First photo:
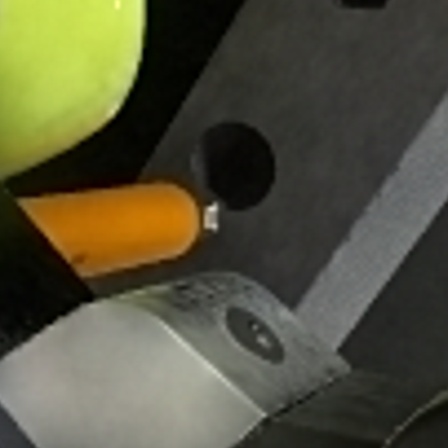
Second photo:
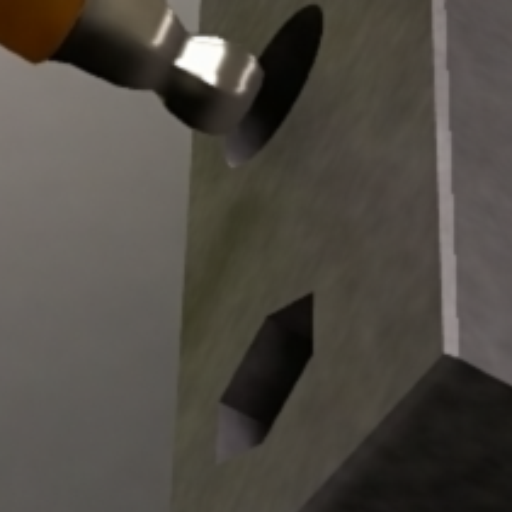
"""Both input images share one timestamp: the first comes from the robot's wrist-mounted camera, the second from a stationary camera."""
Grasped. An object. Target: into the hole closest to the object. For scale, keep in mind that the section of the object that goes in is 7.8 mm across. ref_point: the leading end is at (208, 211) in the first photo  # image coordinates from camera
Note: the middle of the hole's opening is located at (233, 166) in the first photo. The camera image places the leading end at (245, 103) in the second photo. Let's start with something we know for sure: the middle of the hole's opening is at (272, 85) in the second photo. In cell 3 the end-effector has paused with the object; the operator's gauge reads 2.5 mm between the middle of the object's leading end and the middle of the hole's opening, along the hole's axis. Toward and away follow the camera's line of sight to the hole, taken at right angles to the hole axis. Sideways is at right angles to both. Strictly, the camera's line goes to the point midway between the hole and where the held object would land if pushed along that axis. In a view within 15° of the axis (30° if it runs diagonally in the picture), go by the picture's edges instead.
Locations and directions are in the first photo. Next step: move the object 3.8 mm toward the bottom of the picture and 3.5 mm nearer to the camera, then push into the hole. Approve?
No. That move goes the wrong way. Tilt the object's back end 4 degrees toward the bottom of the picture and 3 degrees further from the camera, pivoting on its leading end. Shift the object 3.8 mm toward the top of the picture and 3.5 mm nearer to the camera. Then slide it straight in.
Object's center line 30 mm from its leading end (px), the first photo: (72, 237)
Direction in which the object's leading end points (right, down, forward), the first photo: [0.43, -0.11, 0.90]
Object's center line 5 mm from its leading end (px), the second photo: (168, 59)
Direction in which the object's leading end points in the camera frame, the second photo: [0.87, 0.44, 0.20]
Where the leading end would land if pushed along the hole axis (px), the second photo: (282, 123)
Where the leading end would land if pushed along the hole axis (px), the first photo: (218, 208)
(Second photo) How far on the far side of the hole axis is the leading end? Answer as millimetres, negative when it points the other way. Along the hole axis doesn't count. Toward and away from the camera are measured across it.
-5.0
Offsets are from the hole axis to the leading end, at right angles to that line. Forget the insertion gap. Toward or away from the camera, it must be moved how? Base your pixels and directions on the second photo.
Away from the camera
